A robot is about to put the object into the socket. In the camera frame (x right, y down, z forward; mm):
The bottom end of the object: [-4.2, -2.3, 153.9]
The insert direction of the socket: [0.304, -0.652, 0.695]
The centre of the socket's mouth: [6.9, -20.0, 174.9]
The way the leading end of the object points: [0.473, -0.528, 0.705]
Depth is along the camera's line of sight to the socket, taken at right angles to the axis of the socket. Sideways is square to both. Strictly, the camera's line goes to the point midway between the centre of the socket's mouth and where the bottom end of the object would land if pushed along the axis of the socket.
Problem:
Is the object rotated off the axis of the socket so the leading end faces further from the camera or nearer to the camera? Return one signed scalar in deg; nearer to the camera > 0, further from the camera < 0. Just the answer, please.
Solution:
-2
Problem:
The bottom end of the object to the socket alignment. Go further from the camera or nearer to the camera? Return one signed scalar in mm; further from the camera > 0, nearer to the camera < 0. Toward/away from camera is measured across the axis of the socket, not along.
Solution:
0.7
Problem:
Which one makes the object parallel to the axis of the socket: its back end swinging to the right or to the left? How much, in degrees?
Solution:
right, 12°
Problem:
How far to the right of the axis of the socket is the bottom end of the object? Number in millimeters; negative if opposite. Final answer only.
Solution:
-2.6
